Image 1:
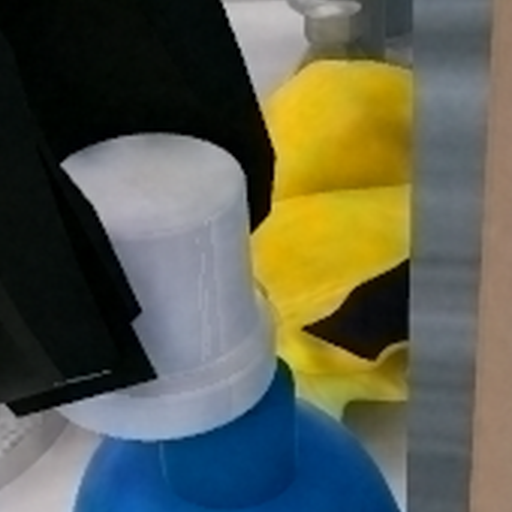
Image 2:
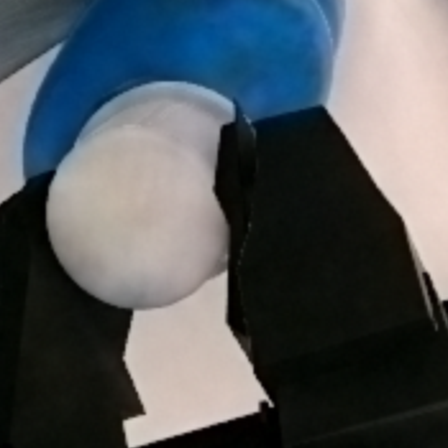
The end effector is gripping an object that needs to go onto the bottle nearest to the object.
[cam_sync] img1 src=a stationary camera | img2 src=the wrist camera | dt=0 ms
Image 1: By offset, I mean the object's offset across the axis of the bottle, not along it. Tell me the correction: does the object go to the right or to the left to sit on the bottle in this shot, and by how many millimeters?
To the right, 7.0 millimeters

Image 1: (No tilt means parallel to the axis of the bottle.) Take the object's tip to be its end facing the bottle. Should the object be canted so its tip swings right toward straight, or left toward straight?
Right

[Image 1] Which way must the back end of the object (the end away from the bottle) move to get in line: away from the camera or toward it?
Away from the camera

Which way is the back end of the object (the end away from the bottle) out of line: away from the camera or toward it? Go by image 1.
Toward it

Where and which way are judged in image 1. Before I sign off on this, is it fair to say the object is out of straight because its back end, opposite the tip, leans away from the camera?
No

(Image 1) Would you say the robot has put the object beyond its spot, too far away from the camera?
No
